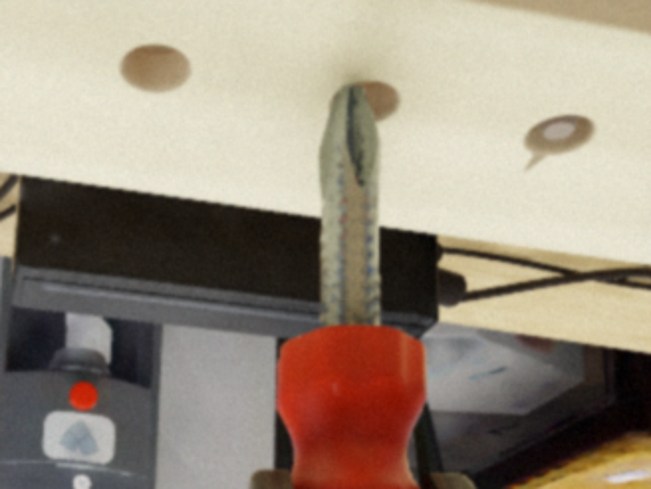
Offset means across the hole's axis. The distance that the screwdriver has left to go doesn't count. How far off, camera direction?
6.0 mm too close to the camera.
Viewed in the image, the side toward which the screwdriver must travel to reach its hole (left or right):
Right
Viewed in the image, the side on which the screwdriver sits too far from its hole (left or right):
Left
